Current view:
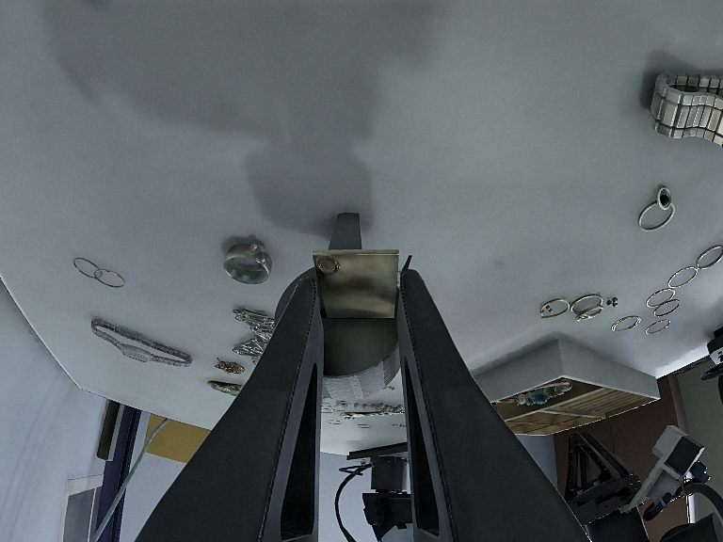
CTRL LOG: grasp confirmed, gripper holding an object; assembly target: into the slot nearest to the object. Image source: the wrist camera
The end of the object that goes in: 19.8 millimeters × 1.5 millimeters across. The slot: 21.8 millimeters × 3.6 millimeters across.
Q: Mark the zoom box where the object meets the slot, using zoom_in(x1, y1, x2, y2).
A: zoom_in(260, 170, 460, 370)
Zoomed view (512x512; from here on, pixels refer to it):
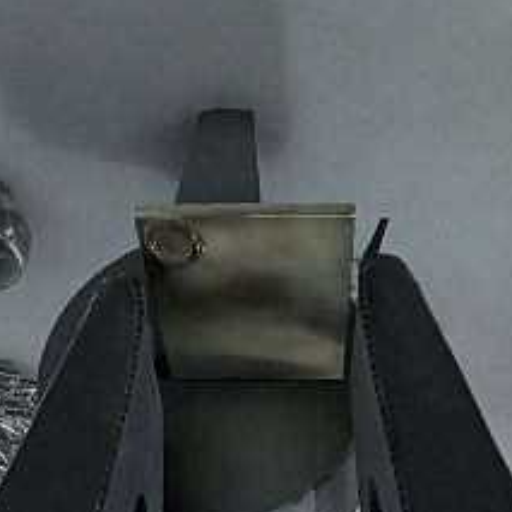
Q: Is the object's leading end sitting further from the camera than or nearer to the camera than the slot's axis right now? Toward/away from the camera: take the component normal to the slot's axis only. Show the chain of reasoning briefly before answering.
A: Leading end at (257, 376), slot at (201, 366)
Gap along the axis ≈ 1.1 mm
Pushed straight in, it lands at (258, 380)
Its miss has a component of 26.2 px nearer to the camera
Scale that way ≈ 7.81 px/mm
Offset = 26.2 / 7.81 = 3.4 mm
So: nearer
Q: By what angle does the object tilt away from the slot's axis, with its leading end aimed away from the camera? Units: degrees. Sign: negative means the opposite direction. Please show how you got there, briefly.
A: If it were straight, the object would be seen about 29° from end-on
It's seen about 28° from end-on
Its back end leans 29 - 28 = 1° nearer to the camera, so its leading end points further from the camera
So: 1
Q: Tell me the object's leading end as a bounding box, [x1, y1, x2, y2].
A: [174, 369, 342, 382]
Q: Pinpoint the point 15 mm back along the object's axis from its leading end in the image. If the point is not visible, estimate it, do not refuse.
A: (244, 302)
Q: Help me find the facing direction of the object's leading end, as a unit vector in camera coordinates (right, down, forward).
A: [0.09, 0.57, 0.81]
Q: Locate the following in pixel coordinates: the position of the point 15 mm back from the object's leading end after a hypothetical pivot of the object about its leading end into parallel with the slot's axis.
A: (244, 301)
